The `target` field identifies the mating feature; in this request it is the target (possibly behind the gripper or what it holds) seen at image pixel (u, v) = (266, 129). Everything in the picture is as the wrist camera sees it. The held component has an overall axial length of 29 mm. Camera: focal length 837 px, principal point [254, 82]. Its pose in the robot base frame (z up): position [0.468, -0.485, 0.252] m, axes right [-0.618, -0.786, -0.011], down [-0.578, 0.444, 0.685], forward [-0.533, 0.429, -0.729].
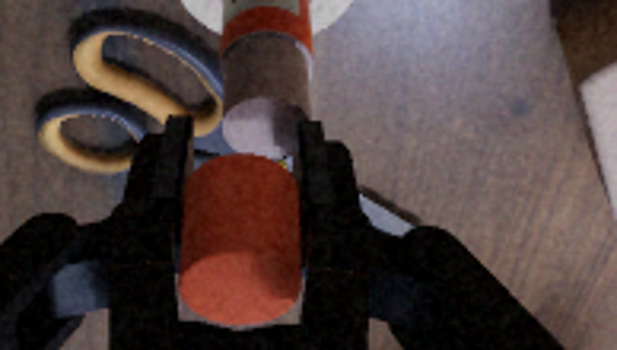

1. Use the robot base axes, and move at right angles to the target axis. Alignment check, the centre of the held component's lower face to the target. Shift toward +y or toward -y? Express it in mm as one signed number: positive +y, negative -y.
-2.5
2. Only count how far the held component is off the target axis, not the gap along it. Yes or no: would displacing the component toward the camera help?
No
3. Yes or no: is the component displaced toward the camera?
Yes
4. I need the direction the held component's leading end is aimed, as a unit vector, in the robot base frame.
[-0.06, 0.05, -1.00]
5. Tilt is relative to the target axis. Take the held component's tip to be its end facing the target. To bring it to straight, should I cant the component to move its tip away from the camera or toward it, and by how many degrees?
Tip toward the camera, 4°
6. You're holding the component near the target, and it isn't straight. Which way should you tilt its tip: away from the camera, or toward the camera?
toward
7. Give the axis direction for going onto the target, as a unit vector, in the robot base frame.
[0.00, 0.00, -1.00]
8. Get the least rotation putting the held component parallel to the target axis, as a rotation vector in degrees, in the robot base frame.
[-3, -3, 0]
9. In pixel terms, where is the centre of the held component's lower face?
[242, 193]
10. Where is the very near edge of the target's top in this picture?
[267, 96]
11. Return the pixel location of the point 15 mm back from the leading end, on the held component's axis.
[240, 241]
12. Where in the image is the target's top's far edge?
[265, 159]
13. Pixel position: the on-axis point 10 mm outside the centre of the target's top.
[266, 157]
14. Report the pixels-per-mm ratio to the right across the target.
3.8
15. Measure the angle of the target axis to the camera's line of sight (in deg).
46°
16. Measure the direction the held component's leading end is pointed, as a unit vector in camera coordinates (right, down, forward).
[0.01, -0.63, 0.78]
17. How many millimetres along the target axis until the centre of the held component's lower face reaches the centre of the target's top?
24.6 mm
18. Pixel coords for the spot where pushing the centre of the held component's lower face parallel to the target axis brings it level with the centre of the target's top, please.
[244, 120]
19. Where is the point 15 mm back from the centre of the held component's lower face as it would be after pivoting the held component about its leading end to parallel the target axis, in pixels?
[240, 244]
